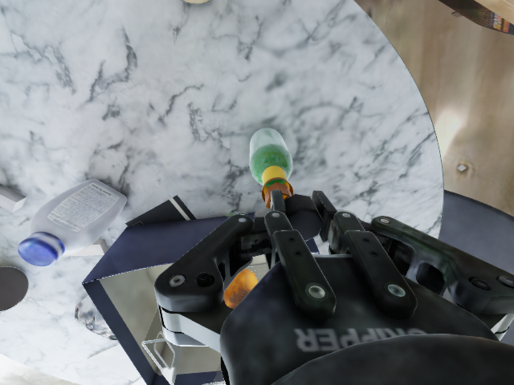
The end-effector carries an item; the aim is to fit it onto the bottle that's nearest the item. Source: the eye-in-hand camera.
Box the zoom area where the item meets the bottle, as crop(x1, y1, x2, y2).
crop(230, 170, 330, 270)
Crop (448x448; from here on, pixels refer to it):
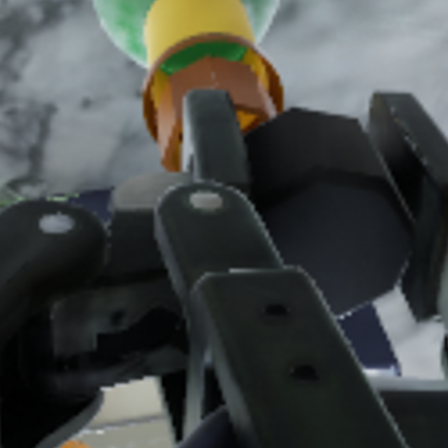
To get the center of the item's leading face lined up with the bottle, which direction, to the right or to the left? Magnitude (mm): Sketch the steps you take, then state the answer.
Leading end at [300, 175], bottle at [224, 155]
Gap along the axis ≈ 12.2 mm
Pushed straight on, it lands at [287, 138]
Its miss has a component of 65.3 px to the right
Scale that way ≈ 5.81 px/mm
Offset = 65.3 / 5.81 = 11.2 mm
So: left, 11.2 mm
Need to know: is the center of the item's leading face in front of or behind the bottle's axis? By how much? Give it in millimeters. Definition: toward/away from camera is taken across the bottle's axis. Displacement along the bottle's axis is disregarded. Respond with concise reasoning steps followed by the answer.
Leading end at [300, 175], bottle at [224, 155]
Gap along the axis ≈ 12.2 mm
Pushed straight on, it lands at [287, 138]
Its miss has a component of 0.0 px toward the viewer
Scale that way ≈ 4.95 px/mm
Offset = 0.0 / 4.95 = 0.0 mm
So: 0.0 mm
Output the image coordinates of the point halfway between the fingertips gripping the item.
[291, 142]
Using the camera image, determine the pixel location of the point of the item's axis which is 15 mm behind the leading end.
[318, 227]
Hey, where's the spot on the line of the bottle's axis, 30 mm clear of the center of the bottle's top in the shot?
[247, 258]
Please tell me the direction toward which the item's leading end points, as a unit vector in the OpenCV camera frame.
[-0.02, -0.44, 0.90]
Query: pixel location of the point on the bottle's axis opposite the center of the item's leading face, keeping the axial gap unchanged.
[233, 193]
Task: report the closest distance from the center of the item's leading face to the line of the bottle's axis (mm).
11.2 mm
